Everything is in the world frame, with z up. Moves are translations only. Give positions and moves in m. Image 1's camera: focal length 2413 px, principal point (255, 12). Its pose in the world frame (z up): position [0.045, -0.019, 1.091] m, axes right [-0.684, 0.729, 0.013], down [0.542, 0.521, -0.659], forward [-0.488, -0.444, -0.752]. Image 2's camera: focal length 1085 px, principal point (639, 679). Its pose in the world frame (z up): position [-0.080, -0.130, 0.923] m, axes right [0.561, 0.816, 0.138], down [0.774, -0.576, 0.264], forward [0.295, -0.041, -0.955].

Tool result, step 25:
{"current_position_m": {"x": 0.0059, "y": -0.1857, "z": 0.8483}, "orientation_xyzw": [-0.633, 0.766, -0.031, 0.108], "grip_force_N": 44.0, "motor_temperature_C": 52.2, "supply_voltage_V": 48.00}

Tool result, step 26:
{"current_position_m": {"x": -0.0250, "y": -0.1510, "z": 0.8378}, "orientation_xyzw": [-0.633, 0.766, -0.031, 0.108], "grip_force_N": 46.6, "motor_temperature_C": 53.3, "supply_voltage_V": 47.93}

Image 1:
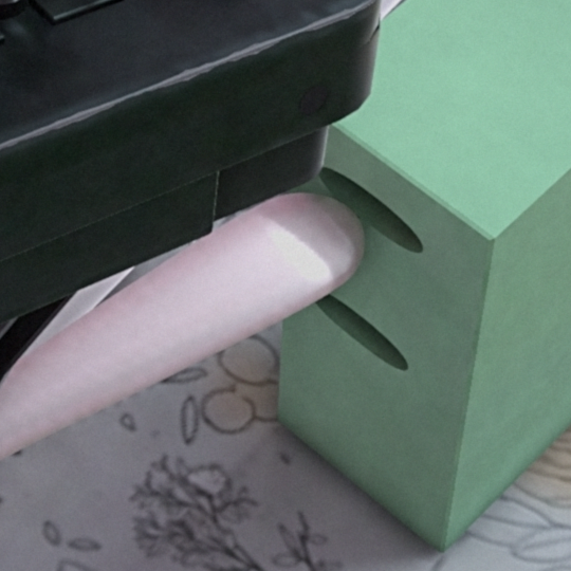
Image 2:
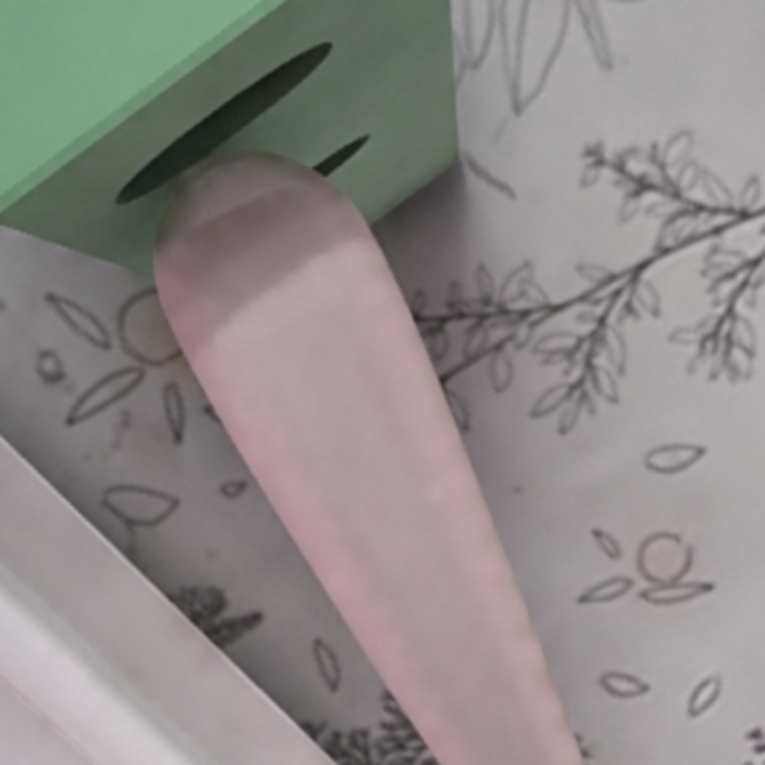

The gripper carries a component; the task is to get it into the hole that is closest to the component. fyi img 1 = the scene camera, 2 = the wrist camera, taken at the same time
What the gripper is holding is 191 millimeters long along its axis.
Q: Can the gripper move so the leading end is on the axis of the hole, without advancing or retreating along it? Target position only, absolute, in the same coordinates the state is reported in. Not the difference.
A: {"x": -0.0250, "y": -0.1487, "z": 0.8405}
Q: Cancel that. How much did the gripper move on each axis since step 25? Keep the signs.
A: {"x": -0.0309, "y": 0.0347, "z": -0.0105}
